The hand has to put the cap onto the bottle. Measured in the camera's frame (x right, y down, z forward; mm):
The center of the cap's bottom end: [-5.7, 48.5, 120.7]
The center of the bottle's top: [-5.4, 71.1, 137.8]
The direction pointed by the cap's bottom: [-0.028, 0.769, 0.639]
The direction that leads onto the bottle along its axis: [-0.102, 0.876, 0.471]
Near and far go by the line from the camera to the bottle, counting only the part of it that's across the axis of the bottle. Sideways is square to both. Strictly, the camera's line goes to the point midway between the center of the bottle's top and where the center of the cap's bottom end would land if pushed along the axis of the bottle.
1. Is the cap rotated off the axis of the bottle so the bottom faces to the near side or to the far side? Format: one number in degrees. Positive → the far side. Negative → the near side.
11.7

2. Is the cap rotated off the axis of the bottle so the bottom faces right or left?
right

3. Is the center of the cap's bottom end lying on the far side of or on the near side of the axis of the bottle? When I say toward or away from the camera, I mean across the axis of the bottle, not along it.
near side

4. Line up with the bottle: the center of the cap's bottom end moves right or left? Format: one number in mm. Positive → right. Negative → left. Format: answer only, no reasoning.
2.9
